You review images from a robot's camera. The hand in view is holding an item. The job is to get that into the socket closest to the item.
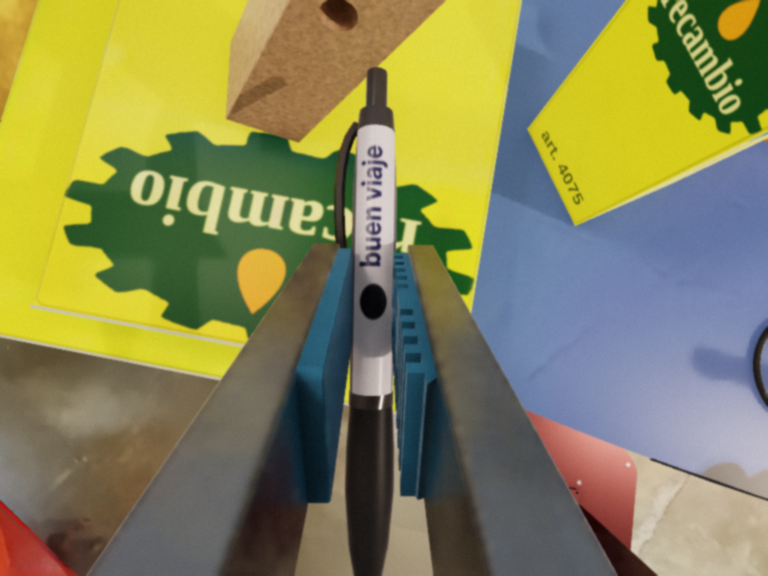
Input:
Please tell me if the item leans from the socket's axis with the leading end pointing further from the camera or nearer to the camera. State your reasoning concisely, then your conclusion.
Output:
Leading end at (377, 73)
50 mm back along its center line: (373, 276)
If it were straight, that would be at (371, 275)
The difference has a component of 1.6 px further from the camera
At about 0.59 px/mm, that's 1.6 / 0.59 = 2.7 mm
Its tail end leans asin(2.7 / 50) = 3° that way, so its leading end points nearer to the camera
Final answer: Nearer

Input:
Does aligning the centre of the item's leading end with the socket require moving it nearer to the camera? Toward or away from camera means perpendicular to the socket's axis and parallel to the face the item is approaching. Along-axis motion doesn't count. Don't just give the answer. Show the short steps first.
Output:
Leading end at (377, 73), socket at (338, 16)
Gap along the axis ≈ 12.1 mm
Pushed straight in, it lands at (378, 28)
Its miss has a component of 8.1 px further from the camera
Scale that way ≈ 3.35 px/mm
Offset = 8.1 / 3.35 = 2.4 mm
Final answer: Yes

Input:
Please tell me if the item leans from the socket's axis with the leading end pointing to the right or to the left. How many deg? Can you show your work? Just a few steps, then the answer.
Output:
Leading end at (377, 73)
50 mm back along its center line: (373, 276)
If it were straight, that would be at (371, 275)
The difference has a component of 2.4 px to the right
At about 4.22 px/mm, that's 2.4 / 4.22 = 0.6 mm
Its tail end leans asin(0.6 / 50) = 1° that way, so its leading end points to the left
Final answer: Left, 1 degree

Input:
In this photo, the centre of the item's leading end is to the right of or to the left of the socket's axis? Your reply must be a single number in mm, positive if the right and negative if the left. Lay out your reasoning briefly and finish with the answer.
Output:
Leading end at (377, 73), socket at (338, 16)
Gap along the axis ≈ 12.1 mm
Pushed straight in, it lands at (378, 28)
Its miss has a component of 40.2 px to the right
Scale that way ≈ 4.12 px/mm
Offset = 40.2 / 4.12 = 9.8 mm
Final answer: 9.8
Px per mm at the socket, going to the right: 4.2
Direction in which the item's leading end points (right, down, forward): [0.02, -1.00, 0.04]
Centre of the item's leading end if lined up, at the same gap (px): (336, 63)
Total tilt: 3 degrees
